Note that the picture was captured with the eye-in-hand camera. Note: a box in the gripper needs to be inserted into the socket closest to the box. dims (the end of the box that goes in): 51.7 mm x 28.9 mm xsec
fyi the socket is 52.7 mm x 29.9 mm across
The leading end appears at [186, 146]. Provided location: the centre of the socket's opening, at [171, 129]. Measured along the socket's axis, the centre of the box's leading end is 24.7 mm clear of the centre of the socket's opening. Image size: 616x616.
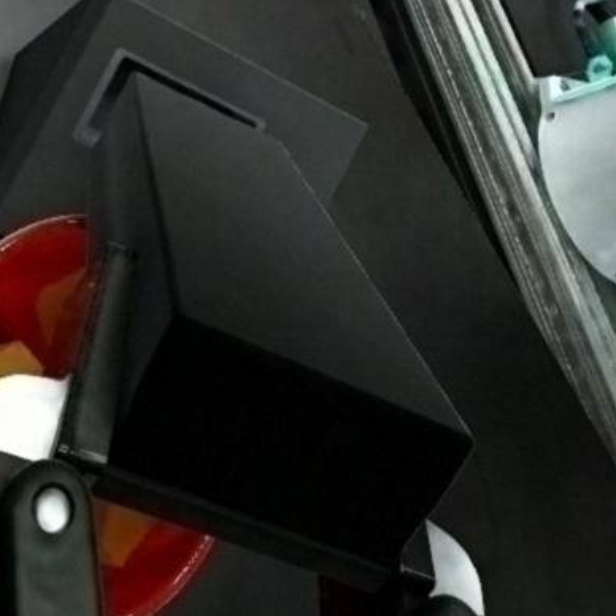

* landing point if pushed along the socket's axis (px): [170, 127]
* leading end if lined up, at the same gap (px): [188, 149]
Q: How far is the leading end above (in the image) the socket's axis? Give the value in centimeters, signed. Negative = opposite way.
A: 0.08
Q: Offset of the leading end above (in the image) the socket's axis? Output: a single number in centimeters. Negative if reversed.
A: 0.08
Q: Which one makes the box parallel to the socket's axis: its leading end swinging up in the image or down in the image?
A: down
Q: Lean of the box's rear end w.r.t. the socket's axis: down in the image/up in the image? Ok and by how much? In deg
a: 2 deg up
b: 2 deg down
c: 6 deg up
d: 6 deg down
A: d
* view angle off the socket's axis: 18 deg
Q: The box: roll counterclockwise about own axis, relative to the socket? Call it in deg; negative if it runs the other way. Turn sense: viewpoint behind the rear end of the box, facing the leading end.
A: 1
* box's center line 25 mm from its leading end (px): [196, 179]
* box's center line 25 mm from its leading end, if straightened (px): [207, 170]
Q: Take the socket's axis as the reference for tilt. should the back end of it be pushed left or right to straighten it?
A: right
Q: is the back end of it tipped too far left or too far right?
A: left
